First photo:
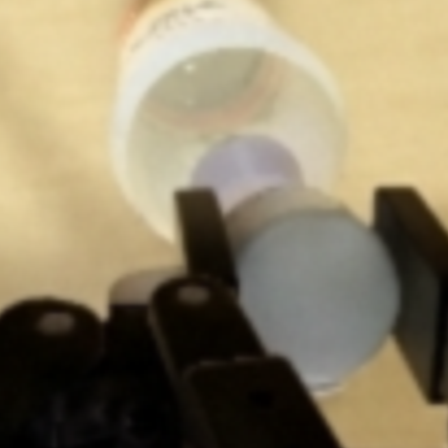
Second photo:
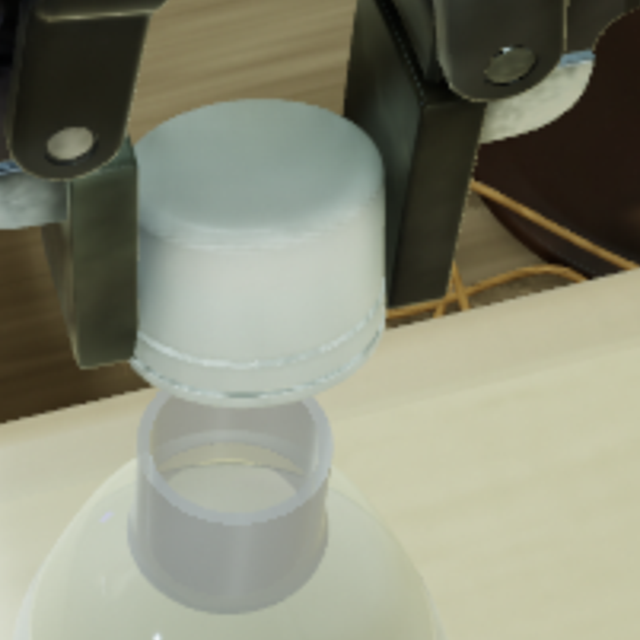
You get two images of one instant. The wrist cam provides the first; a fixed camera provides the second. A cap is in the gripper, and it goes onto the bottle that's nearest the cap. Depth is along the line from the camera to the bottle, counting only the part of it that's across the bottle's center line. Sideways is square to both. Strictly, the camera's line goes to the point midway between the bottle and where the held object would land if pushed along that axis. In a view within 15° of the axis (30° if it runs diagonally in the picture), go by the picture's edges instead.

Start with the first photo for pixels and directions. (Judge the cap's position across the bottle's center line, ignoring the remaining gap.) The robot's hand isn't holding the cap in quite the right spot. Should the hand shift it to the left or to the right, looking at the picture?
It should shift it to the left.

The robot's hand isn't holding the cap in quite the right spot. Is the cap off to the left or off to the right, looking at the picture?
It's off to the right.

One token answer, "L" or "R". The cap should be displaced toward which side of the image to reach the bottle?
L

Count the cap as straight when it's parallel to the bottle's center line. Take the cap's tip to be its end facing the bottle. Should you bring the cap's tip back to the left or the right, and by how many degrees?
The right, 5°

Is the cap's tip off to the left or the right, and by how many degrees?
The left, 5°

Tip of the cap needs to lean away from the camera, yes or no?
No

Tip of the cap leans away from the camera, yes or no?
Yes

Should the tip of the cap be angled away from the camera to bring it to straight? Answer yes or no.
no
